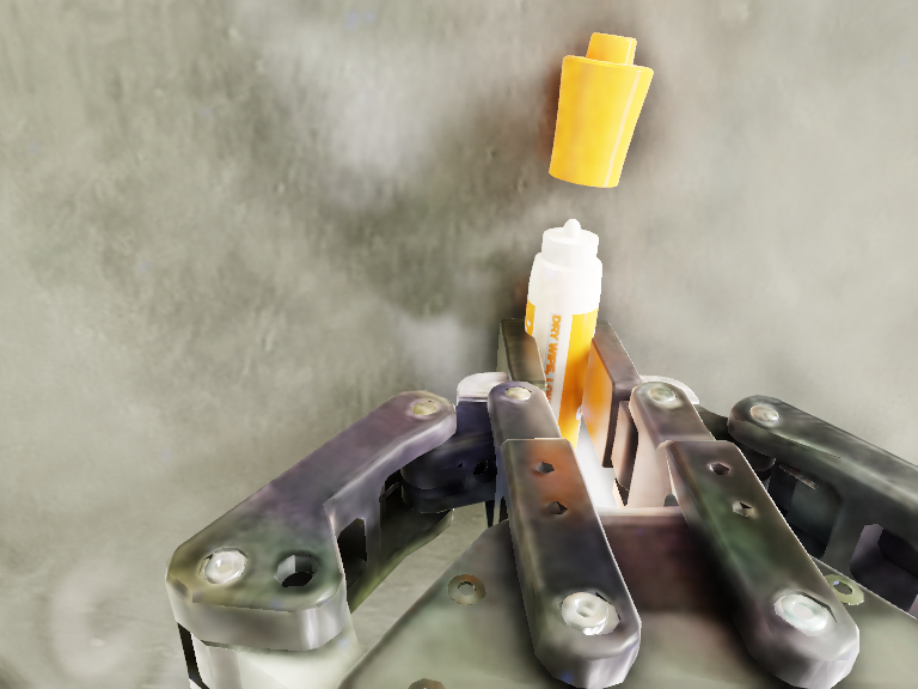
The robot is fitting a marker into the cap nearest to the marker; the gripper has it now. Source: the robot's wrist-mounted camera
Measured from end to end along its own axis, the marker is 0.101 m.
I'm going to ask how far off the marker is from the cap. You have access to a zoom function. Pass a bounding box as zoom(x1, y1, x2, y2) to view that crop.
zoom(480, 160, 750, 430)
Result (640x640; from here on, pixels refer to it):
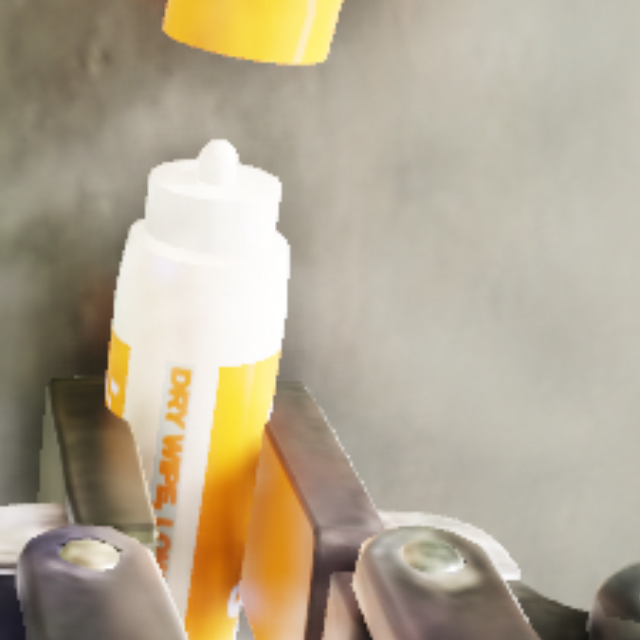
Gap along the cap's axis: 9 mm
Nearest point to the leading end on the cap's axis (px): (222, 140)
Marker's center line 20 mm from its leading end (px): (196, 331)

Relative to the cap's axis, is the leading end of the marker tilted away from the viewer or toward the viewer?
Toward

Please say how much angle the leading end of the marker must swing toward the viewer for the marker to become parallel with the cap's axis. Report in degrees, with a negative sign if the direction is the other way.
-2
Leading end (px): (220, 140)
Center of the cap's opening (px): (244, 42)
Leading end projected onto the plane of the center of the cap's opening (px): (242, 42)
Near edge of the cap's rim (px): (241, 56)
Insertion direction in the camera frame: [0.14, -0.88, -0.45]
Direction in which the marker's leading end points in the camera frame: [0.04, -0.88, -0.47]

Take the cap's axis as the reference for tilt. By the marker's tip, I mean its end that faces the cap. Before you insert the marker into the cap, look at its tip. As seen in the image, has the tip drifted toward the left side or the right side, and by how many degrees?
The left side, 5 degrees

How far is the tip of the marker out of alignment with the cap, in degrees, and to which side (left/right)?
5 degrees, left
